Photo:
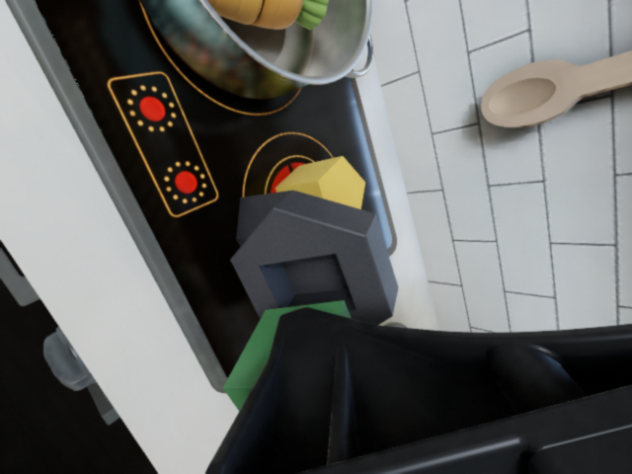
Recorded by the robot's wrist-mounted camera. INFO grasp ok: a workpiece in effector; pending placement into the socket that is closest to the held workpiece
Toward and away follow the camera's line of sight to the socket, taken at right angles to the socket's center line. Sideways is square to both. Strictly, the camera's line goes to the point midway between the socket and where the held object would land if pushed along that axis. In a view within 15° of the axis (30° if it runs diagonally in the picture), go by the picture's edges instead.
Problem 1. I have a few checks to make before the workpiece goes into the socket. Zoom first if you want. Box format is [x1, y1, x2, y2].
[210, 170, 440, 400]
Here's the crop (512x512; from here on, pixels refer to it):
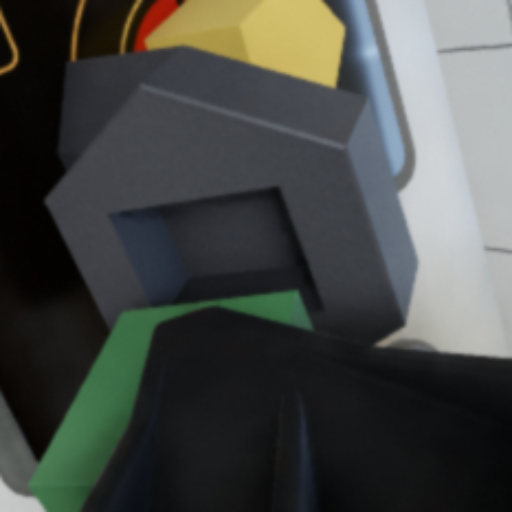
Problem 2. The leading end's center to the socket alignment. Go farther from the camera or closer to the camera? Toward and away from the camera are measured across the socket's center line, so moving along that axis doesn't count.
closer
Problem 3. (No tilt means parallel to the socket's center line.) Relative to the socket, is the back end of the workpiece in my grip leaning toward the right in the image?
Yes
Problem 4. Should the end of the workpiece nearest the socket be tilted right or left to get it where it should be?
right
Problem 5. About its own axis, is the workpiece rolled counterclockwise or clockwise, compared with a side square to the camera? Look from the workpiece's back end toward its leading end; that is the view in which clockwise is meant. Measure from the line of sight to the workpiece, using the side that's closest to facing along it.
counterclockwise
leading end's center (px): (230, 352)
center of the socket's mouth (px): (213, 261)
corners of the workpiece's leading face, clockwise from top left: (122, 311), (297, 289), (340, 394), (173, 404)
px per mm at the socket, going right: 4.9
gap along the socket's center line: 14.0 mm
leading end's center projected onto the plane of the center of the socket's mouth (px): (252, 306)
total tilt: 5.3°
